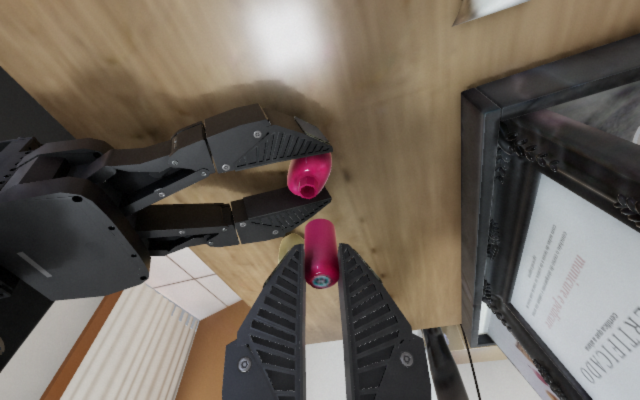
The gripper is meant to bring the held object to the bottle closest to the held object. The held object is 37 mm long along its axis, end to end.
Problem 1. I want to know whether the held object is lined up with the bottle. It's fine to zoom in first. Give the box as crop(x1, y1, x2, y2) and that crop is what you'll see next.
crop(250, 150, 400, 300)
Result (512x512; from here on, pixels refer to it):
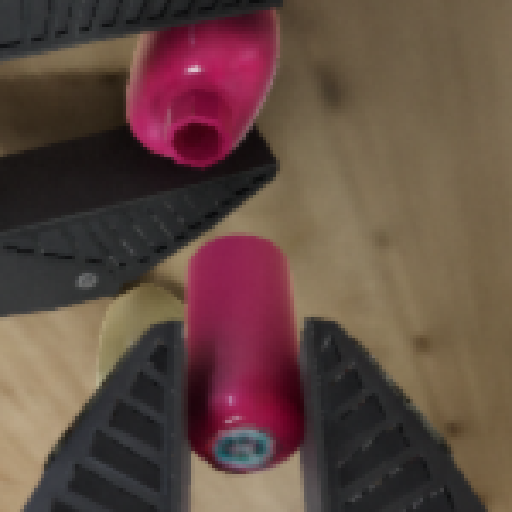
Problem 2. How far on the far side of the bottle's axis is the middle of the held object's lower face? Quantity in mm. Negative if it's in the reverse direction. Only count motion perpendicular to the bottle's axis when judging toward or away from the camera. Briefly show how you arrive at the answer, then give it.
Leading end at (238, 272), bottle at (197, 142)
Gap along the axis ≈ 33.0 mm
Pushed straight on, it lands at (236, 147)
Its miss has a component of 4.7 px to the far side
Scale that way ≈ 3.85 px/mm
Offset = 4.7 / 3.85 = 1.2 mm
So: 1.2
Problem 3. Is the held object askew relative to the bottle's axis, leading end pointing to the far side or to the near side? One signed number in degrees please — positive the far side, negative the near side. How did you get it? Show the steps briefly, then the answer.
Leading end at (238, 272)
30 mm back along its center line: (245, 410)
If it were straight, that would be at (240, 424)
The difference has a component of 12.8 px to the near side
At about 3.85 px/mm, that's 12.8 / 3.85 = 3.3 mm
Its rear end leans asin(3.3 / 30) = 6° that way, so its leading end points to the far side
So: 6
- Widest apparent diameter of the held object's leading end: 105 px
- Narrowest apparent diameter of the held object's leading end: 78 px
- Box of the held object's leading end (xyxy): [186, 231, 290, 309]
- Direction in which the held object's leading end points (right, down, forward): [-0.03, -0.58, 0.81]
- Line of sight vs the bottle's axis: 40 degrees
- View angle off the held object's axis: 42 degrees
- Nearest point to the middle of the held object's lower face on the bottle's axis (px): (193, 266)
